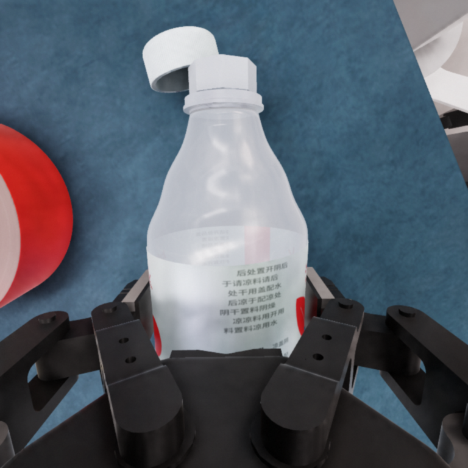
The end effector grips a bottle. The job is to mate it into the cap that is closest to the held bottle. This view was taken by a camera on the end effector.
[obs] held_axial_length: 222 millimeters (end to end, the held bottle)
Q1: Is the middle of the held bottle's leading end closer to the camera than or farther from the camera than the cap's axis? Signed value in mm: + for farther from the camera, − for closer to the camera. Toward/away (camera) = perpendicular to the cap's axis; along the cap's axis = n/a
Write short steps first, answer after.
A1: Leading end at (222, 66), cap at (187, 79)
Gap along the axis ≈ 3.0 mm
Pushed straight in, it lands at (220, 58)
Its miss has a component of 11.4 px closer to the camera
Scale that way ≈ 0.85 px/mm
Offset = 11.4 / 0.85 = 13.4 mm
So: -13.4

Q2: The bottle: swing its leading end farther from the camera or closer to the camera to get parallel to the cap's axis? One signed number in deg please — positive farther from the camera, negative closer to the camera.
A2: 1
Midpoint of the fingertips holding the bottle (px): (229, 286)
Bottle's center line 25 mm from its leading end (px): (224, 134)
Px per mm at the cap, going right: 2.3
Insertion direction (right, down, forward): [-0.24, -0.95, -0.20]
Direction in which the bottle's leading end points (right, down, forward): [-0.02, -0.98, -0.21]
